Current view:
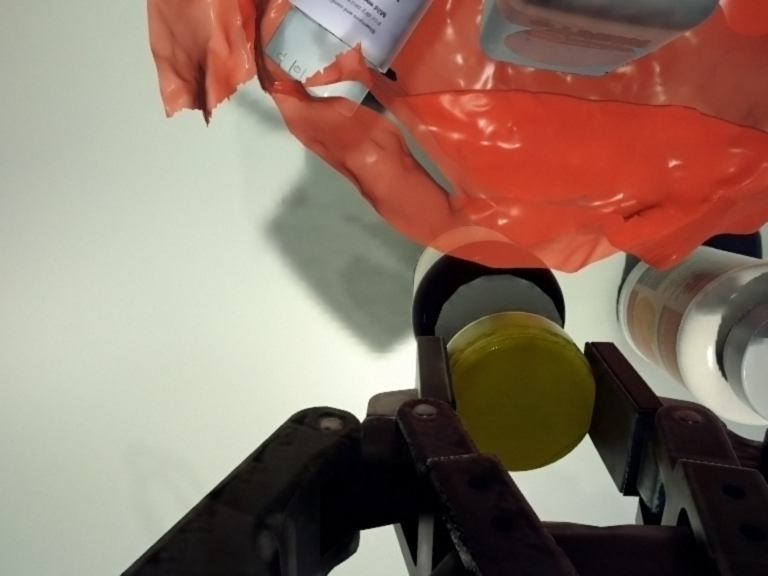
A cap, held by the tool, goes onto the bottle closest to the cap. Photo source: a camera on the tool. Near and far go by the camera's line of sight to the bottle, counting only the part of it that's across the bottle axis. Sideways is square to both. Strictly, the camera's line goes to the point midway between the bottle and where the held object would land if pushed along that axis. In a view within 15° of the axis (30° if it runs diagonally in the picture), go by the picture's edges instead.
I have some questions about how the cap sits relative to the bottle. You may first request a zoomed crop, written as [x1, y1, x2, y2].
[340, 226, 690, 576]
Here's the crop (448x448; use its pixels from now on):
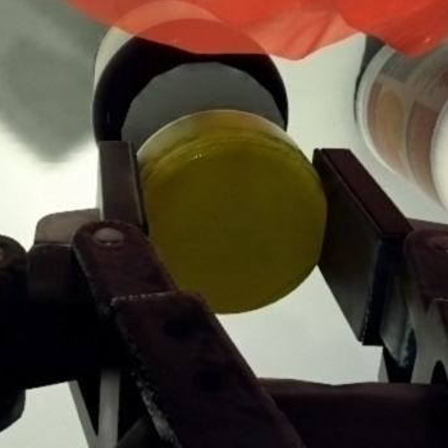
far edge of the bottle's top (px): (237, 214)
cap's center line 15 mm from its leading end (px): (229, 233)
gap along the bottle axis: 8.1 mm
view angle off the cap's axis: 30.4°
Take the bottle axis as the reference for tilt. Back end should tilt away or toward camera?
toward
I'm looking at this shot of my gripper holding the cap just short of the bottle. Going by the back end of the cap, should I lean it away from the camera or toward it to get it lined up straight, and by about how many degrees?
Toward the camera, 10.7°
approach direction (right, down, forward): [0.05, -0.17, 0.98]
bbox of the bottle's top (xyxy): [121, 62, 285, 221]
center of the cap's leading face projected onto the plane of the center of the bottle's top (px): (211, 184)
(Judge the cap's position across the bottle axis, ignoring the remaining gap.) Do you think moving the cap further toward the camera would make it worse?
No
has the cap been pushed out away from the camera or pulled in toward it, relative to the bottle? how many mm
pushed out away from the camera, 9.4 mm
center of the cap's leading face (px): (216, 195)
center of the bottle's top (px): (202, 142)
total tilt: 11.1°
